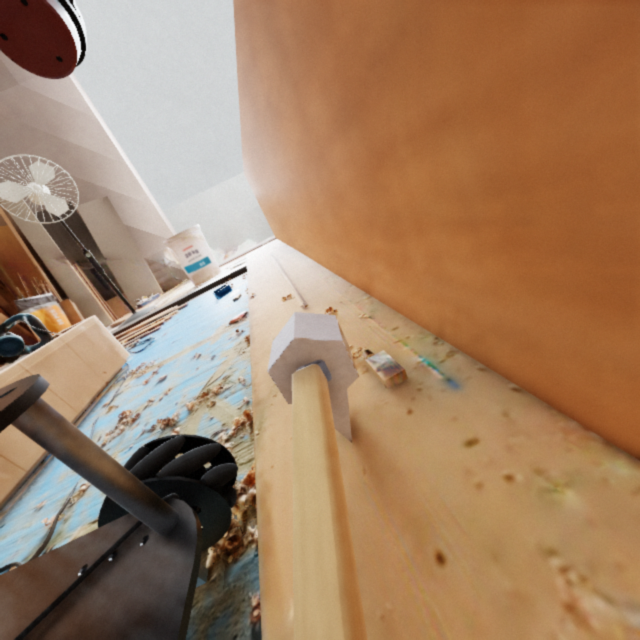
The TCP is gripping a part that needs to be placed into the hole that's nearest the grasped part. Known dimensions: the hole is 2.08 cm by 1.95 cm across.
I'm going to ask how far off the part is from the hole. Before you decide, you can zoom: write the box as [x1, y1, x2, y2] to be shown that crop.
[240, 330, 400, 490]
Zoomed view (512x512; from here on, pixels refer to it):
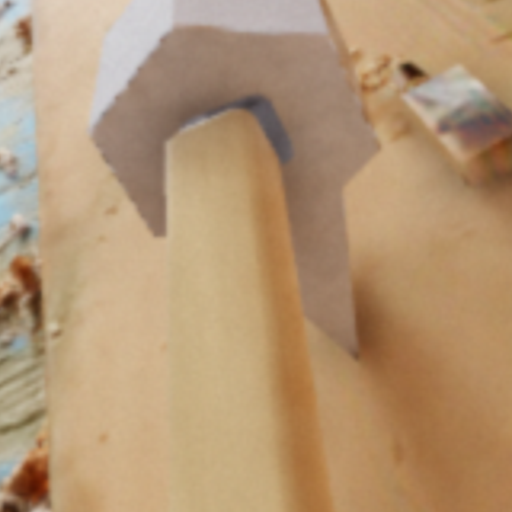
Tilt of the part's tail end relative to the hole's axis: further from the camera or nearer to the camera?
Further
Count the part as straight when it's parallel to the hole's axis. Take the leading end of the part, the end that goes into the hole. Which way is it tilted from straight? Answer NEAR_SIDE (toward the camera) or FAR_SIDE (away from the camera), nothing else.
NEAR_SIDE
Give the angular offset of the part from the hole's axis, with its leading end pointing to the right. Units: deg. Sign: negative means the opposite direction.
-1
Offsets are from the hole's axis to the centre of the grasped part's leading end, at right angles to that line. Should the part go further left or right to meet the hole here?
right
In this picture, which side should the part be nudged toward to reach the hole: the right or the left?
It should be nudged toward the right.
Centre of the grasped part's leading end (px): (222, 145)
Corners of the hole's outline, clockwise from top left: (172, 126), (264, 89), (299, 158), (211, 192)
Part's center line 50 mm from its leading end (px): (240, 355)
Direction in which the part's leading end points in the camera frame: [-0.09, -0.47, 0.88]
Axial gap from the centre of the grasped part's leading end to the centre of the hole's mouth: 4 mm
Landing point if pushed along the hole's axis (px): (221, 134)
